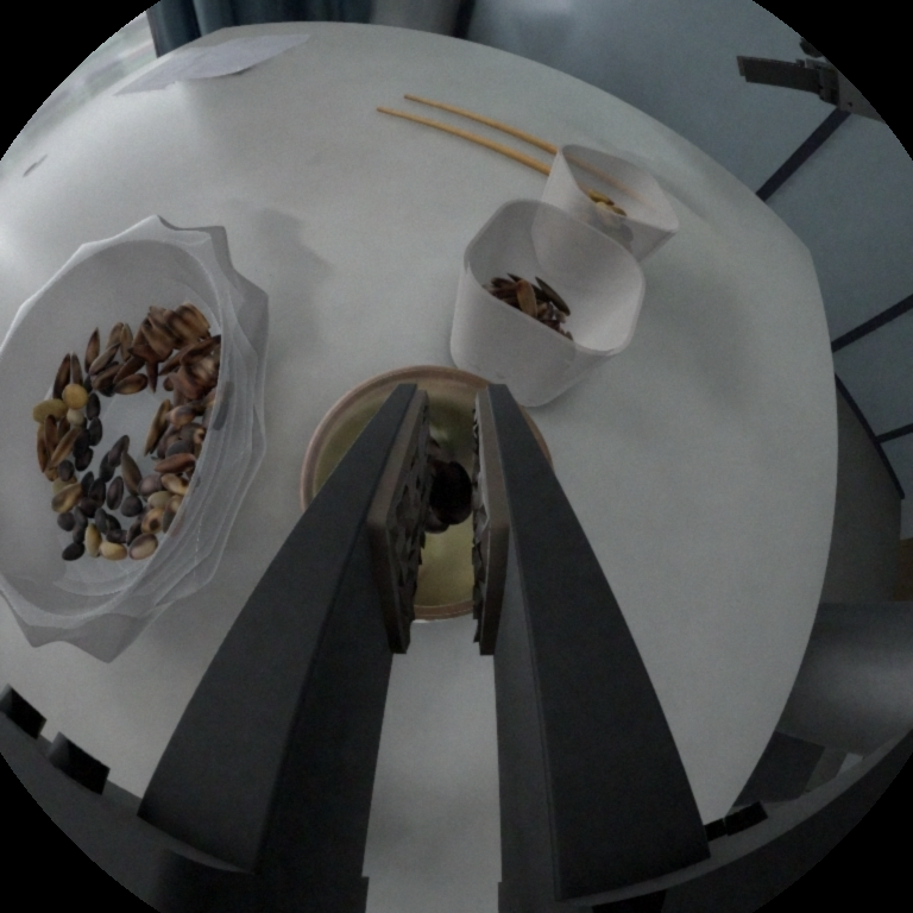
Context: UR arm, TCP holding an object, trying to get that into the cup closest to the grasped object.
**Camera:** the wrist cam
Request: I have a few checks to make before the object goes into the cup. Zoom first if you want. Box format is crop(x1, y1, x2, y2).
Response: crop(250, 170, 770, 690)
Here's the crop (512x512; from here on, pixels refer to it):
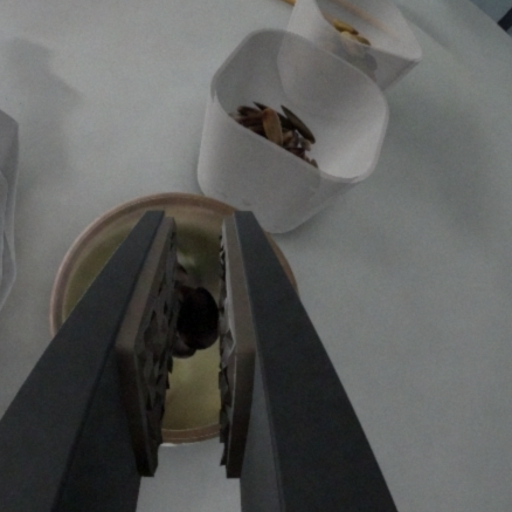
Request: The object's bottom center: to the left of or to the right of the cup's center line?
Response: right
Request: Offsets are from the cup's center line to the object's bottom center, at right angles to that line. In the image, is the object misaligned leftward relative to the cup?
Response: No
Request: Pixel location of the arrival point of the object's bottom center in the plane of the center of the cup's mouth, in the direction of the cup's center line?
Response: (197, 320)
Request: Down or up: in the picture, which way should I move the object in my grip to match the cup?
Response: up
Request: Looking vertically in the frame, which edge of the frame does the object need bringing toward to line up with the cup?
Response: The top edge
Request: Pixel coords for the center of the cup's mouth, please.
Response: (180, 311)
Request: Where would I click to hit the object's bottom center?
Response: (199, 318)
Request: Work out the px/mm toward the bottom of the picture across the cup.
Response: 4.0
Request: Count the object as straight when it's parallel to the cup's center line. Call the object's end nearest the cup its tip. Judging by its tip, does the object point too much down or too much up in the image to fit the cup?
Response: up
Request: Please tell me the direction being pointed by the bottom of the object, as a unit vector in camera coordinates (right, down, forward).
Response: [-0.05, 0.07, 1.00]
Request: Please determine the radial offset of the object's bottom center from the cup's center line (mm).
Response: 4.8 mm
